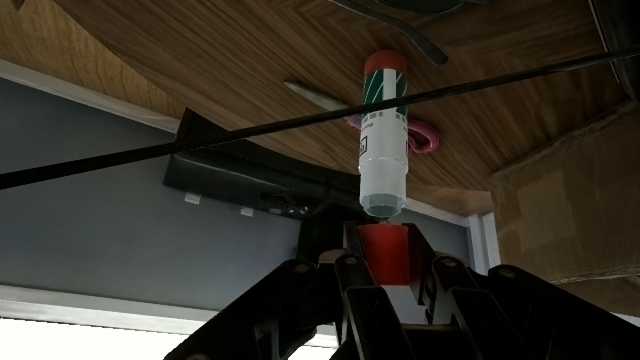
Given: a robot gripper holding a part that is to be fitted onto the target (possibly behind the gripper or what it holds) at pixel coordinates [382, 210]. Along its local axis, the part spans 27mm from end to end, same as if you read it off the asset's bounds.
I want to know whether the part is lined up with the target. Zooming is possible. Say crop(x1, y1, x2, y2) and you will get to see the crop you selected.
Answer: crop(320, 200, 450, 330)
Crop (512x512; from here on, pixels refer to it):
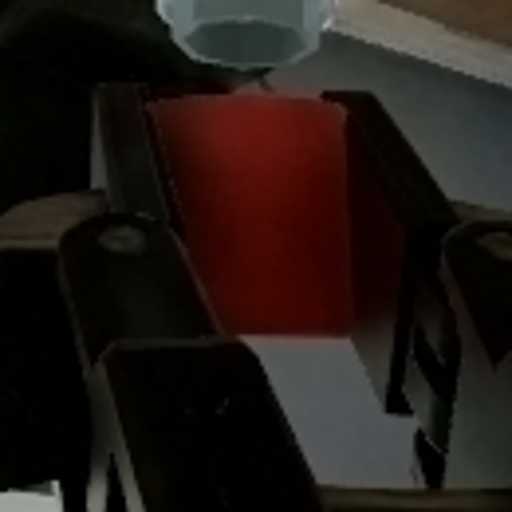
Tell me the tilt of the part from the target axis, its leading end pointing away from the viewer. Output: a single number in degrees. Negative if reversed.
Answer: -10
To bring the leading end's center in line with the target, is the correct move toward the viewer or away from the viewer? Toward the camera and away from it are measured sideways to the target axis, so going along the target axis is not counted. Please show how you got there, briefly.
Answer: Leading end at (238, 113), target at (244, 43)
Gap along the axis ≈ 10.4 mm
Pushed straight on, it lands at (240, 35)
Its miss has a component of 7.0 px toward the viewer
Scale that way ≈ 2.96 px/mm
Offset = 7.0 / 2.96 = 2.4 mm
=> Away
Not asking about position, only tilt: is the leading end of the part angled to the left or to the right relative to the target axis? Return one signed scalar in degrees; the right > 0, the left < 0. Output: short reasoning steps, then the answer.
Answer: Leading end at (238, 113)
20 mm back along its center line: (244, 279)
If it were straight, that would be at (234, 275)
The difference has a component of 10.2 px to the right
At about 8.57 px/mm, that's 10.2 / 8.57 = 1.2 mm
Its rear end leans asin(1.2 / 20) = 3° that way, so its leading end points to the left
=> -3
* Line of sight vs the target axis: 68°
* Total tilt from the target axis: 10°
